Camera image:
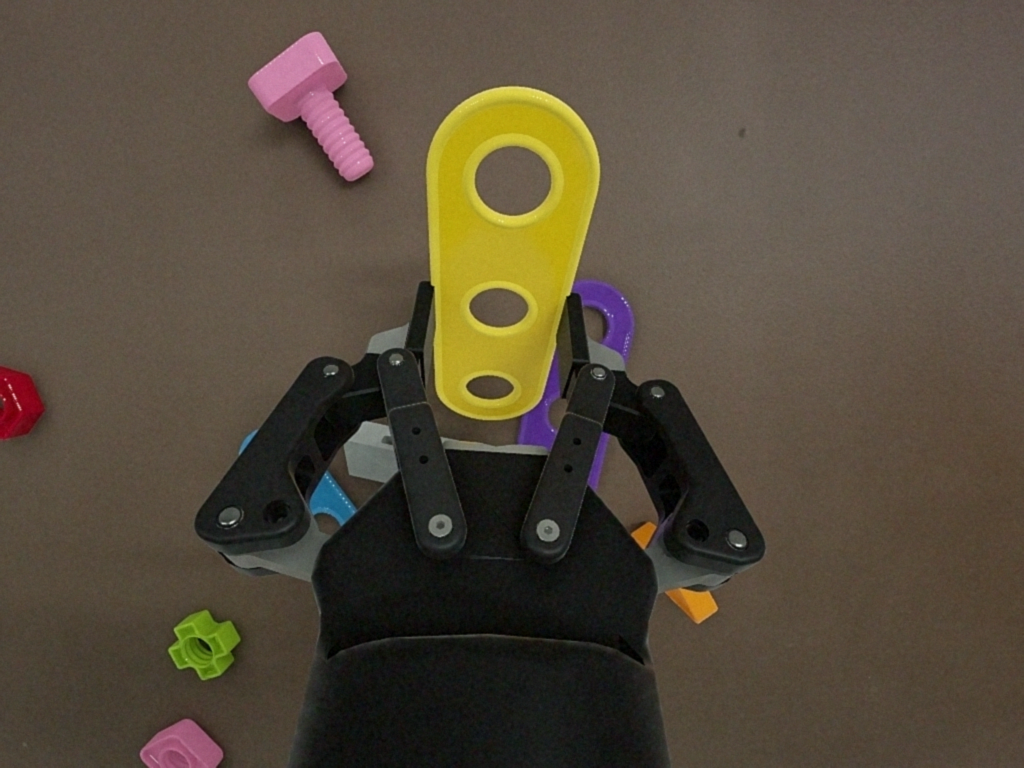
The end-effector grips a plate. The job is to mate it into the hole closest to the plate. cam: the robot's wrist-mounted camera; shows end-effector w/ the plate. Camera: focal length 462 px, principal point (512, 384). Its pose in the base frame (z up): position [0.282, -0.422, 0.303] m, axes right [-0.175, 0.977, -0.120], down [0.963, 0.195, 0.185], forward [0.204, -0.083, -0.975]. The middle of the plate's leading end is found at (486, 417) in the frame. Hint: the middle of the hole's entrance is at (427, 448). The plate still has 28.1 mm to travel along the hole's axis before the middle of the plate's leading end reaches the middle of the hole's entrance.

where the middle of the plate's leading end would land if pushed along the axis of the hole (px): (483, 453)

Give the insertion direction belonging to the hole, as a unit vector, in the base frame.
[0.89, 0.00, -0.46]

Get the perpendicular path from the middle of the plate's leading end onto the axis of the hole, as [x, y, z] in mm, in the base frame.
[2.4, -31.5, 4.6]
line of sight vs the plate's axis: 33°
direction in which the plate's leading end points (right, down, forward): [-0.10, 0.60, 0.79]

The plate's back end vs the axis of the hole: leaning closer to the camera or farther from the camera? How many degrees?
13° closer

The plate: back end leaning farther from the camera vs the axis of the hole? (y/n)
no

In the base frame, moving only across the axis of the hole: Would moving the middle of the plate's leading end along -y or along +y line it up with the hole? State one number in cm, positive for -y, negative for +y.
3.15

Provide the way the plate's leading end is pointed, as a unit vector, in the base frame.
[0.76, -0.05, -0.65]

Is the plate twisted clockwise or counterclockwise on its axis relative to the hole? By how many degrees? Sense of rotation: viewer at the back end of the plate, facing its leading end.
12° counterclockwise

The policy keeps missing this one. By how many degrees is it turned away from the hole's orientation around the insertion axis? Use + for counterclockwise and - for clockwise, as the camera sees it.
12°

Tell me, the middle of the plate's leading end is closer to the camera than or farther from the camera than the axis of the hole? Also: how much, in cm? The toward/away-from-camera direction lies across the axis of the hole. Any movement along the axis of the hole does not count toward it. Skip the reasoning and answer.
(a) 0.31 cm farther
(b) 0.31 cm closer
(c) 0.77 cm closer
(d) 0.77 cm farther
b

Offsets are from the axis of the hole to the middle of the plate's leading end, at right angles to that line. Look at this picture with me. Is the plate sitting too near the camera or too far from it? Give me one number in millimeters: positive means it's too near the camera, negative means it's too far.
+3.1 mm

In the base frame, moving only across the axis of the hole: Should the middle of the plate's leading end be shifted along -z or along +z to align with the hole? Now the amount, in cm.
0.46 cm +z

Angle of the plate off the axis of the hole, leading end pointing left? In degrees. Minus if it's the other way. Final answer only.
-1

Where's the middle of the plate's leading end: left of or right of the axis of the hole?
right
